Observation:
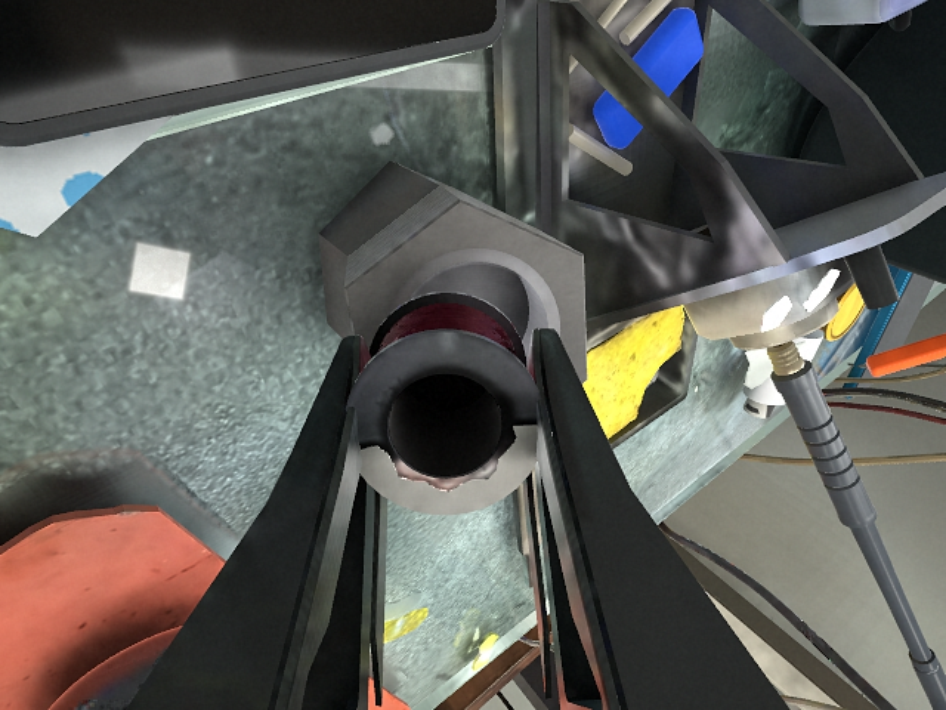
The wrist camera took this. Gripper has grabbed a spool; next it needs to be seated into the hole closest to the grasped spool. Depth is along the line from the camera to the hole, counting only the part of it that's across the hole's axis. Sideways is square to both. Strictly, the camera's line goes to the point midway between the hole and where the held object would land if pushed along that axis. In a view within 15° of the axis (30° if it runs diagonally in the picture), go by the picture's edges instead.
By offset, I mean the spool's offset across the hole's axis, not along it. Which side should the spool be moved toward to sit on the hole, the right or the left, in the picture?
right
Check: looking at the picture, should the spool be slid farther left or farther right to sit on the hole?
Farther right
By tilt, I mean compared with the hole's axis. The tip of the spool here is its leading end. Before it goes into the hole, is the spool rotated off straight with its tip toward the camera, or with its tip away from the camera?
It's rotated with its tip away from the camera.
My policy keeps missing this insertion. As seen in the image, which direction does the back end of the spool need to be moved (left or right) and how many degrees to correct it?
Right, 7 degrees
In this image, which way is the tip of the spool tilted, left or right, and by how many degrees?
Right, 7 degrees
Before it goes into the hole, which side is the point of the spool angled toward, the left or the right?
It's angled toward the right.
